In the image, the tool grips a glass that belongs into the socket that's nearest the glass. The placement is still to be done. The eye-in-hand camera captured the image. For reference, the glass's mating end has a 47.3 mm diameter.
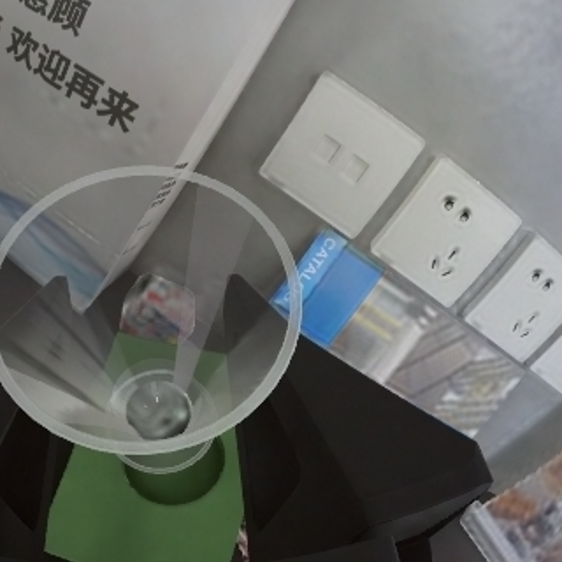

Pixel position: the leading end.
(160, 420)
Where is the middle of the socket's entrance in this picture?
(173, 457)
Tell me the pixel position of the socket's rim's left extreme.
(120, 458)
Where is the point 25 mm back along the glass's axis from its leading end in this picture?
(158, 412)
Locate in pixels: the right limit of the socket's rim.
(225, 453)
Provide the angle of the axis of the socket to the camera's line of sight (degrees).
7 deg
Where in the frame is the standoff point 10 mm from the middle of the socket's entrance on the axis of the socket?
(172, 455)
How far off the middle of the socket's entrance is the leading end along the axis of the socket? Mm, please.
Unclear from nearly end-on: about 18 to 42 mm. A side view would help.
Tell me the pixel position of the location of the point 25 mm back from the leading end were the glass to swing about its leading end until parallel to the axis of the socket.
(158, 407)
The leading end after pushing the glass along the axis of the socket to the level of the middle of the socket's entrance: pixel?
(162, 434)
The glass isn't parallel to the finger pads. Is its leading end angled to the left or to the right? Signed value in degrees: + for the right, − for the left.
+2
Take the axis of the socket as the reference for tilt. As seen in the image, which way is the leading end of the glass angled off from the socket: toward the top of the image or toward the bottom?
top
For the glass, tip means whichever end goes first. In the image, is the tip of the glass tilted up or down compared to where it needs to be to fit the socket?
up
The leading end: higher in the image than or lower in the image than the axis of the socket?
Higher
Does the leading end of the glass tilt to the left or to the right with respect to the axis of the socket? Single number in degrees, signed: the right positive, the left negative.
0
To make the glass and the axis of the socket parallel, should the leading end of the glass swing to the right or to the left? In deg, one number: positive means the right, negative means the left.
0
